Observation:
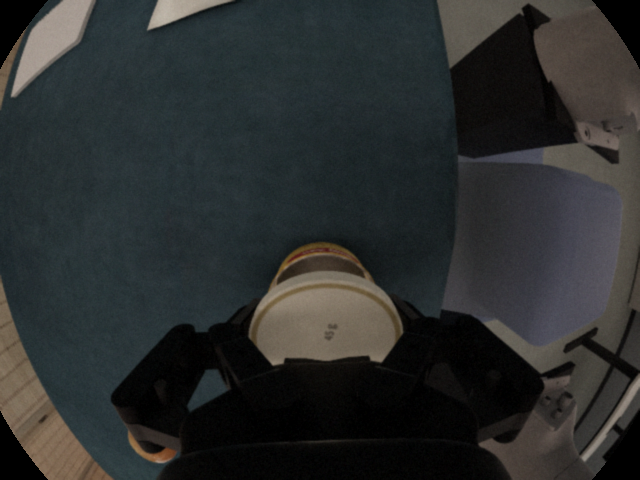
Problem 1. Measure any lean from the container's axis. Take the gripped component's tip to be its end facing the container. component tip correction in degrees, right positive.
-1.9

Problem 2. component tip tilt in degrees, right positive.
1.9

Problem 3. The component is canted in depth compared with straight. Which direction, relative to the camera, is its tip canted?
Toward the camera
